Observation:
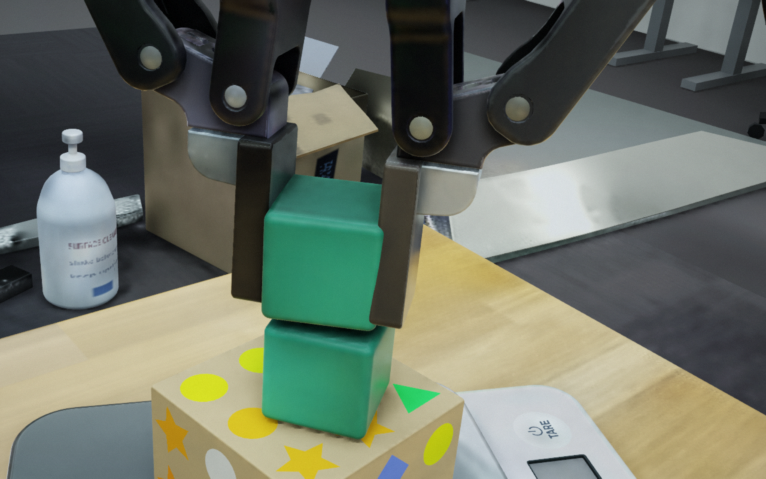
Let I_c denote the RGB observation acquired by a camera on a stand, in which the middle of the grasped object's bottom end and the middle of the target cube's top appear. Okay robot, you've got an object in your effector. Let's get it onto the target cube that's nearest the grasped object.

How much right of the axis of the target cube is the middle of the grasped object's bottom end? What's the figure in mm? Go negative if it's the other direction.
-1.9

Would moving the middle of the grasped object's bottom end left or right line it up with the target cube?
right

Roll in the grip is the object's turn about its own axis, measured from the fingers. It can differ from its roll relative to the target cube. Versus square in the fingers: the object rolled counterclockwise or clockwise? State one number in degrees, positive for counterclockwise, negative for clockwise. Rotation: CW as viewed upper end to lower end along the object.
5

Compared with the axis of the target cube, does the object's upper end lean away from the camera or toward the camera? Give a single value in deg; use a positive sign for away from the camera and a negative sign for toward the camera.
0

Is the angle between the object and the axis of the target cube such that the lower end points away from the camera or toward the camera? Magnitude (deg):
0 degrees

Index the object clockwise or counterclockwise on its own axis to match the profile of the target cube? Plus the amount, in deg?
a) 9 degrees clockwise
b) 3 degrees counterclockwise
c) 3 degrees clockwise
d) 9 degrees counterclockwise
a

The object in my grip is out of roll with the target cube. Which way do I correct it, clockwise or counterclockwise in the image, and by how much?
Clockwise, by 9°.

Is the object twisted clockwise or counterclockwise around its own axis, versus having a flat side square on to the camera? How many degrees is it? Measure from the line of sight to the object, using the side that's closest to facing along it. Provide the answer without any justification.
clockwise, 7 degrees
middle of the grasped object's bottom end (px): x=326, y=299
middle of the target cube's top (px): x=333, y=311
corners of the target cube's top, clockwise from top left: x=300, y=276, x=399, y=296, x=371, y=350, x=262, y=326
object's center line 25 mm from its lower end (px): x=333, y=200
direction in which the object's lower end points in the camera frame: [-0.09, 0.90, 0.43]
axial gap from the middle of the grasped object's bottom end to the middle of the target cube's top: 2.9 mm
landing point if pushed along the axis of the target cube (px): x=325, y=310
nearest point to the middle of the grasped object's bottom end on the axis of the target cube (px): x=334, y=300
